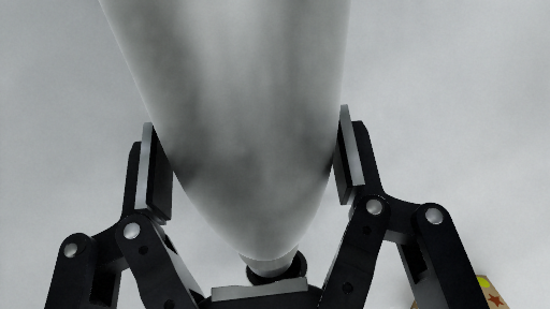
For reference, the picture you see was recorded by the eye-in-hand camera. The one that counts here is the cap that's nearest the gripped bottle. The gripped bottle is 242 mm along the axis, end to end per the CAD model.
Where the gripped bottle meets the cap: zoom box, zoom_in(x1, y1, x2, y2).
zoom_in(120, 49, 380, 309)
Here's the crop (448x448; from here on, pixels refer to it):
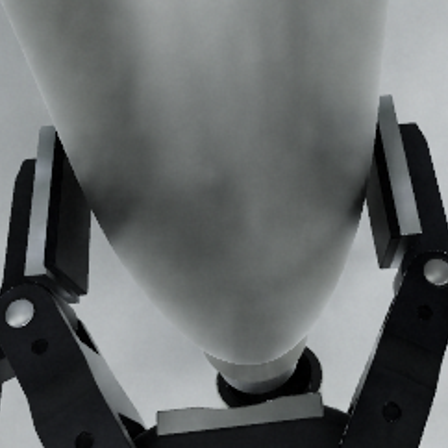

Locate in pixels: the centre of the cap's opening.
[269, 372]

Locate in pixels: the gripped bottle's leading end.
[257, 353]

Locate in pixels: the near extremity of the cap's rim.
[273, 407]

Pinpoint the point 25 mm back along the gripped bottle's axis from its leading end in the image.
[252, 322]

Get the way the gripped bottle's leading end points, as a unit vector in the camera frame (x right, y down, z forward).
[0.05, 0.65, 0.76]

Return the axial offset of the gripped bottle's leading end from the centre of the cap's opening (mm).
8.9

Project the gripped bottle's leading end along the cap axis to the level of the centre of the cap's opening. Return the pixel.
[259, 369]

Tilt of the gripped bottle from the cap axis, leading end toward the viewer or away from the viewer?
Away

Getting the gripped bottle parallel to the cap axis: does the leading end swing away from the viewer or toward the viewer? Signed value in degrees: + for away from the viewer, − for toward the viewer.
-20

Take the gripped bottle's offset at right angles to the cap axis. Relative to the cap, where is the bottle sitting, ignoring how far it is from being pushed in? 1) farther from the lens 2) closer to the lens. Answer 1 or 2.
1

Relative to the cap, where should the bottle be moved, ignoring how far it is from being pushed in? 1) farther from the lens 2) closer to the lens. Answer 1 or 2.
2

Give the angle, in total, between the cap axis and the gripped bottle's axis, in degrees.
20
